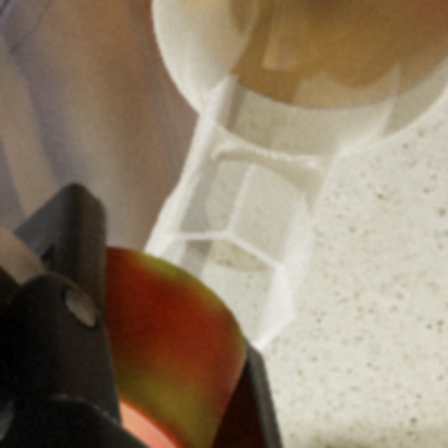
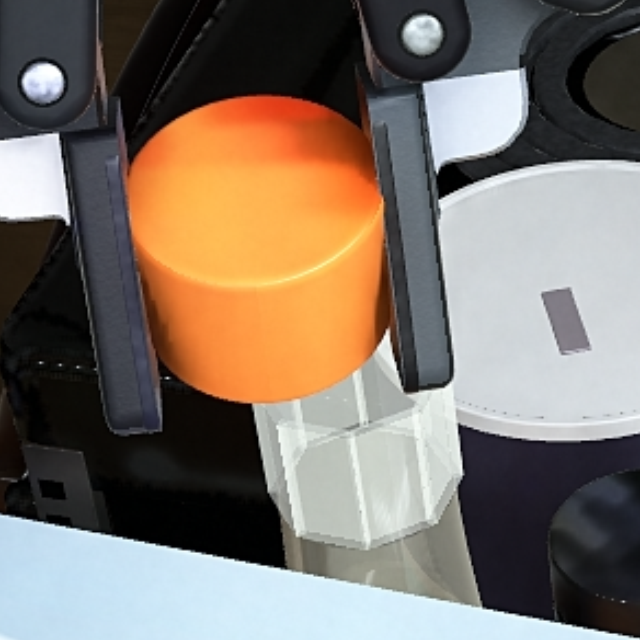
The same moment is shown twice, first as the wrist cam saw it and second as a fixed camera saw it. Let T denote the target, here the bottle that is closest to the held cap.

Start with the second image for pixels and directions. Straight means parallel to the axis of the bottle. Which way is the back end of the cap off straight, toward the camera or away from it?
Toward the camera, by 11.9°.

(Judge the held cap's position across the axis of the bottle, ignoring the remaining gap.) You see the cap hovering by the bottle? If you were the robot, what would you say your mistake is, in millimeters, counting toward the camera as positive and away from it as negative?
+1.8 mm

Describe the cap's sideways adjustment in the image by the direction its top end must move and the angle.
Left, 1.6°

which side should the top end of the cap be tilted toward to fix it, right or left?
left

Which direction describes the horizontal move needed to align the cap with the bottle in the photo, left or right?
Right

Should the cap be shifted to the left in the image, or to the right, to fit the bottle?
It should be shifted to the right.

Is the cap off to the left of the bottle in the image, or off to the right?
It's off to the left.
